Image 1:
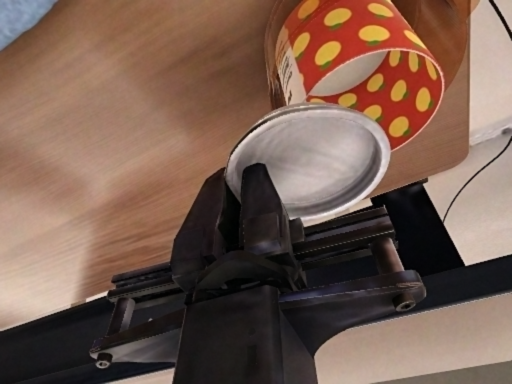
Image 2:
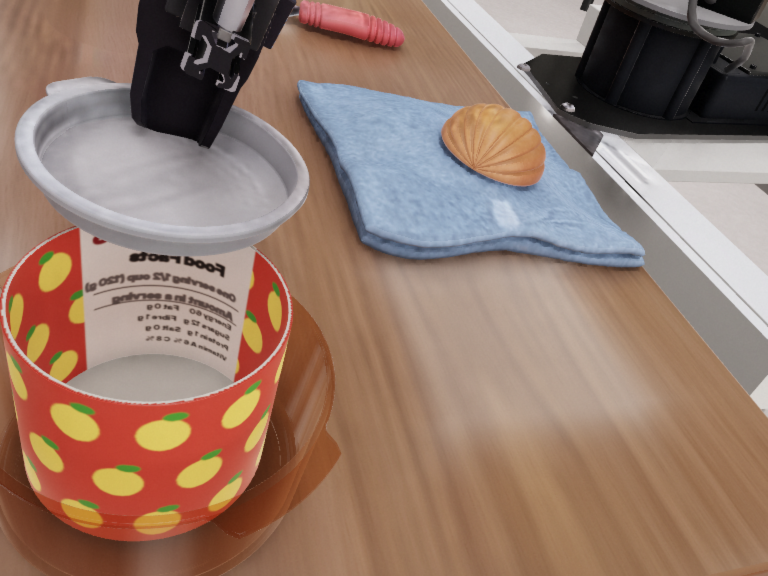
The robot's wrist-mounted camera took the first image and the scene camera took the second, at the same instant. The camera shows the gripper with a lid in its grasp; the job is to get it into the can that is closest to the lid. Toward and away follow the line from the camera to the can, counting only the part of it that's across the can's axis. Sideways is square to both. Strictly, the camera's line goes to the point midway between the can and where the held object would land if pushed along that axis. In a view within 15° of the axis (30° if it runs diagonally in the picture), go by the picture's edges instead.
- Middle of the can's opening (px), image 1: (366, 116)
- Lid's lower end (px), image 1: (303, 159)
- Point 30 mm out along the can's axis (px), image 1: (392, 172)
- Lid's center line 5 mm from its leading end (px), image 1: (305, 168)
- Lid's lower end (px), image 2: (171, 182)
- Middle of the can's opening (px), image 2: (157, 296)
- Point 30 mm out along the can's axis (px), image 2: (162, 185)
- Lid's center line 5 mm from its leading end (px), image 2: (173, 165)
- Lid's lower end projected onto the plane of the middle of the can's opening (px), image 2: (169, 217)
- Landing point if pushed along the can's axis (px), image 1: (298, 140)
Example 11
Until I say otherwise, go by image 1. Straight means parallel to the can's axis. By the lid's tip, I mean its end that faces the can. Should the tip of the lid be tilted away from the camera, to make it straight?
No
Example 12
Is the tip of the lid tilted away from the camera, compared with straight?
Yes
